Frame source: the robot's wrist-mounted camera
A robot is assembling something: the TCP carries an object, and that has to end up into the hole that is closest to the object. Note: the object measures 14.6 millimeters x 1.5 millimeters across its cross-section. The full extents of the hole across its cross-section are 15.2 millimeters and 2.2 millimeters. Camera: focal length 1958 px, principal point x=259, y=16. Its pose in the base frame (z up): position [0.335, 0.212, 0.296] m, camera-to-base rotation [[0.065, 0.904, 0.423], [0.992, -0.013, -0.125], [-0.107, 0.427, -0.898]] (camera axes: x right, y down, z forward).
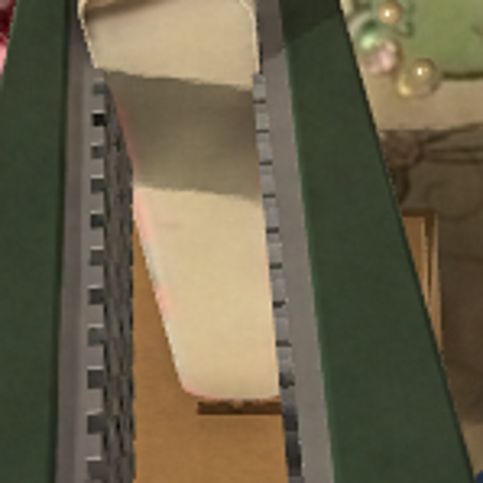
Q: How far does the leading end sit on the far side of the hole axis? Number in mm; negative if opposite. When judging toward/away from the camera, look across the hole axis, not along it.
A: 2.4

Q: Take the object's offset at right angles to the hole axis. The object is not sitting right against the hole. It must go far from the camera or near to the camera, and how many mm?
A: Near to the camera, by 2.4 mm.

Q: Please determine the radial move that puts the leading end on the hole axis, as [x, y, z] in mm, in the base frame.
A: [0.7, 2.1, 1.8]

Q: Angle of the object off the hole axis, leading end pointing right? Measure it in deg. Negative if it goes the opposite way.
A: 0

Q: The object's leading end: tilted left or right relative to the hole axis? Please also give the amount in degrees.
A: 0°

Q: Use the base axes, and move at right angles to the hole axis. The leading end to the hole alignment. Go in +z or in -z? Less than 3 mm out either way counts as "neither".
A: neither

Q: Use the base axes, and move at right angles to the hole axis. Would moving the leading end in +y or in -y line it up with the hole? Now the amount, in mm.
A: 2.1 mm +y

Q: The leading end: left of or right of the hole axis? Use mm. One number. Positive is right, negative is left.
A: -1.6

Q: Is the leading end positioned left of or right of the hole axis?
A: left

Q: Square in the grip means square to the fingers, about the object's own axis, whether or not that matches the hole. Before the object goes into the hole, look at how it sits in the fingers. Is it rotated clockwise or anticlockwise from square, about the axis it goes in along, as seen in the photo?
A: It's rotated clockwise from square.

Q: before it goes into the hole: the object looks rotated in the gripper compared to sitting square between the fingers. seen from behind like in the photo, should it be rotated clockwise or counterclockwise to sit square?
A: counterclockwise

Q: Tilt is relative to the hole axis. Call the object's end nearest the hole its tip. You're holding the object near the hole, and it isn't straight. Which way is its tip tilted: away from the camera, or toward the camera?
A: away

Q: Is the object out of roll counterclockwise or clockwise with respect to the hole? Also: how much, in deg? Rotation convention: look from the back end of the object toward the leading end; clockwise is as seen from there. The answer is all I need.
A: 1° counterclockwise

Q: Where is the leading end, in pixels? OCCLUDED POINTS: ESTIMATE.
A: x=236, y=395

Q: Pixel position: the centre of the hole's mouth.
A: x=249, y=408

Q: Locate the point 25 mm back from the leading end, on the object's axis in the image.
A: x=228, y=349

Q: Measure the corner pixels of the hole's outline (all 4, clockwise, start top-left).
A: x=197, y=401, x=304, y=402, x=303, y=415, x=195, y=414

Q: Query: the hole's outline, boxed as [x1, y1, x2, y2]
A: [195, 401, 304, 415]

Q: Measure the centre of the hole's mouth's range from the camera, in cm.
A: 28.2 cm

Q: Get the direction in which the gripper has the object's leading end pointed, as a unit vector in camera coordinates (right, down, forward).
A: [0.03, 0.42, 0.91]

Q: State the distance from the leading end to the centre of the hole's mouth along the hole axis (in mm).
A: 0.2

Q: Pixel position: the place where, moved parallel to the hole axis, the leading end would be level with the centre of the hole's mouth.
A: x=236, y=396
